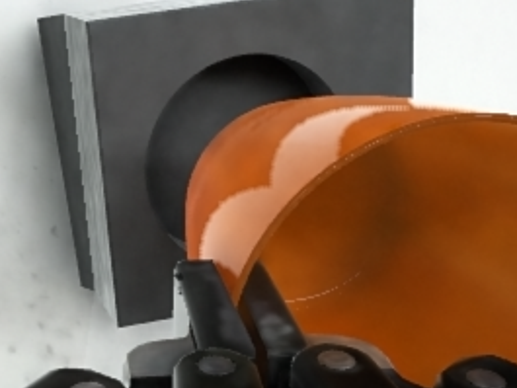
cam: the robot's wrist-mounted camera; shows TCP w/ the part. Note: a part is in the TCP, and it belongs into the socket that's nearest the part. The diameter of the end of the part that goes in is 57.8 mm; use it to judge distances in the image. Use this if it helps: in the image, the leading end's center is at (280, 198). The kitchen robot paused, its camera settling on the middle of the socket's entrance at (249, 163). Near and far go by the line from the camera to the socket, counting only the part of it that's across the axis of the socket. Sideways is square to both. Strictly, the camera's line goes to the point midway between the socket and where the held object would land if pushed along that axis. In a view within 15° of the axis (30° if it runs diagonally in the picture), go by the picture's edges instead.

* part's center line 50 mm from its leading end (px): (366, 273)
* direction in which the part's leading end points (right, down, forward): [-0.15, -0.39, 0.91]
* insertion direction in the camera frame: [-0.19, -0.33, 0.93]
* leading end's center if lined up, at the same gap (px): (287, 185)
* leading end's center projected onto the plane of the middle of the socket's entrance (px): (242, 175)

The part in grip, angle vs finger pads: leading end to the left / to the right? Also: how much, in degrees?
left, 6.0°

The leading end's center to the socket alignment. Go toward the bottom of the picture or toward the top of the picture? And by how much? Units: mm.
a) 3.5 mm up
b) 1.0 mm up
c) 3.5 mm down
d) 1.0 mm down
a

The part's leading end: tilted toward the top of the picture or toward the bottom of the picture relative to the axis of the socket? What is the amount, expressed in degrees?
up, 4.4°

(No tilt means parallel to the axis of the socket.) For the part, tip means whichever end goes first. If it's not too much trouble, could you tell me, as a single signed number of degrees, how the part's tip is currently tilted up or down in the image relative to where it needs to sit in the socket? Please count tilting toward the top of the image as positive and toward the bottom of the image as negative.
+4.4°
